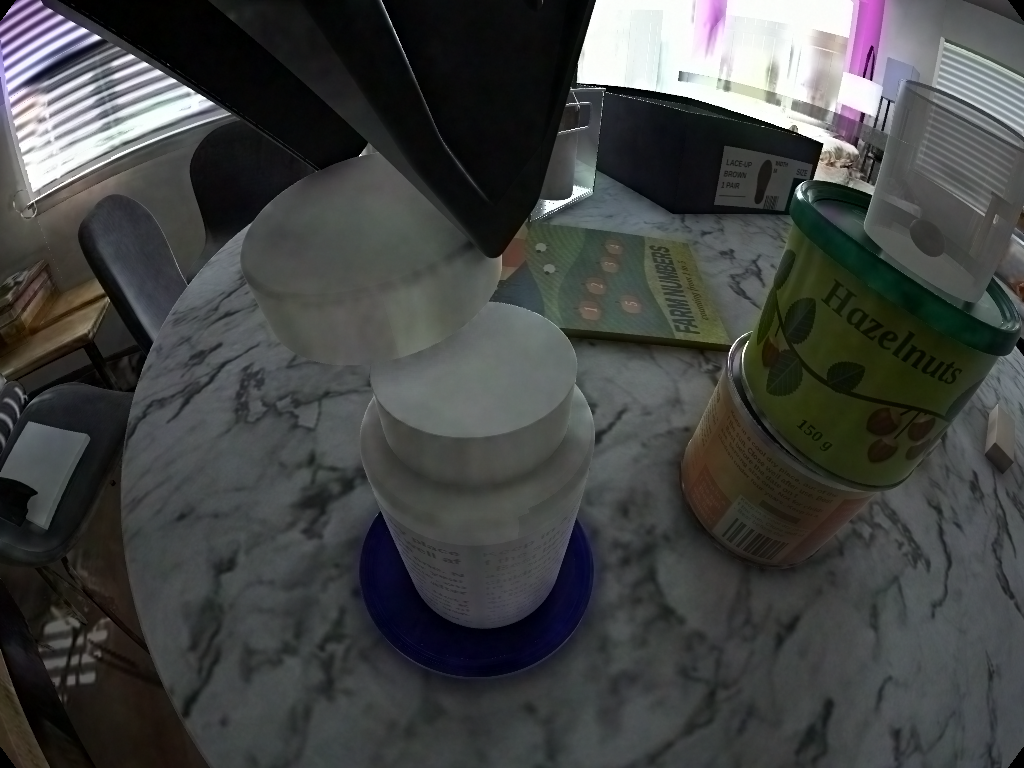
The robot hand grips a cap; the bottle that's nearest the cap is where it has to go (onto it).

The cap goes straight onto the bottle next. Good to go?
Not yet. Swing the cap's top 4° right and 11° farther from the camera, pivoting on its leading end. Shift the cap 16 mm right and 12 mm closer to the camera. Then slide it straight on.
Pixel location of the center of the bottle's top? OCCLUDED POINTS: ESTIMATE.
[473, 356]
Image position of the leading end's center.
[380, 271]
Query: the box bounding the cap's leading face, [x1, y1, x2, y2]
[268, 206, 501, 368]
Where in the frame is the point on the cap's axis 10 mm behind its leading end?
[369, 228]
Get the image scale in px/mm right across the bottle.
5.2
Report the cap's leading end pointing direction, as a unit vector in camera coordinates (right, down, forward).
[-0.01, 0.57, 0.82]
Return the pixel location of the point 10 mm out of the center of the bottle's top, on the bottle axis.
[471, 313]
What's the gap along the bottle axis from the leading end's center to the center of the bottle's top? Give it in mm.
15 mm
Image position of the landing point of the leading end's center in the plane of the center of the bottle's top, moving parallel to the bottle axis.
[391, 332]
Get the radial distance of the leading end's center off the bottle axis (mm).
20
